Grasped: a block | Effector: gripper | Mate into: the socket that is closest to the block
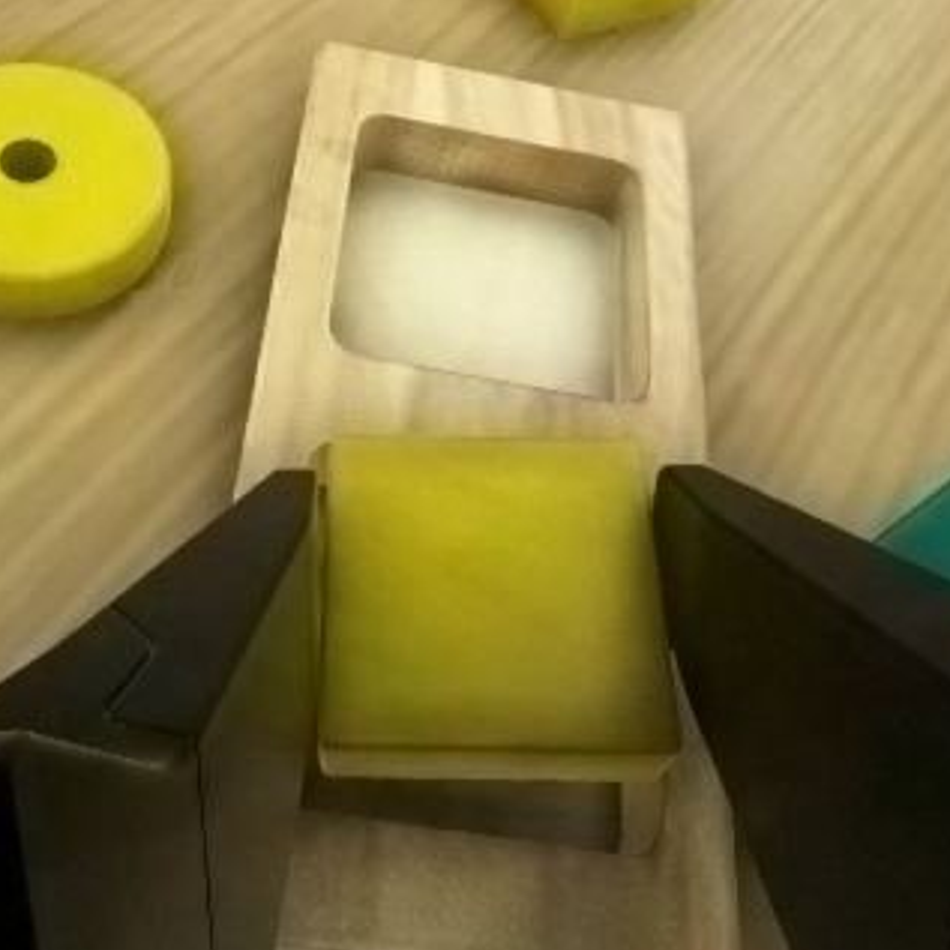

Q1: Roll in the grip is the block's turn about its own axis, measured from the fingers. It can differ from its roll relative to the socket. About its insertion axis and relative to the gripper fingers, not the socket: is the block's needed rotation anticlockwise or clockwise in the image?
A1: anticlockwise
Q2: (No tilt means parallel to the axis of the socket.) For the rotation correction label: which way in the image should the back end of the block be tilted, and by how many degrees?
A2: Right, 9°
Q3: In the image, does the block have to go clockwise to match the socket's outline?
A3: Yes.
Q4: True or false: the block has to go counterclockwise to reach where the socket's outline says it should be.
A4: False.
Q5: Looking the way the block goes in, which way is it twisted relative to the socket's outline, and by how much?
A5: Counterclockwise, 5°
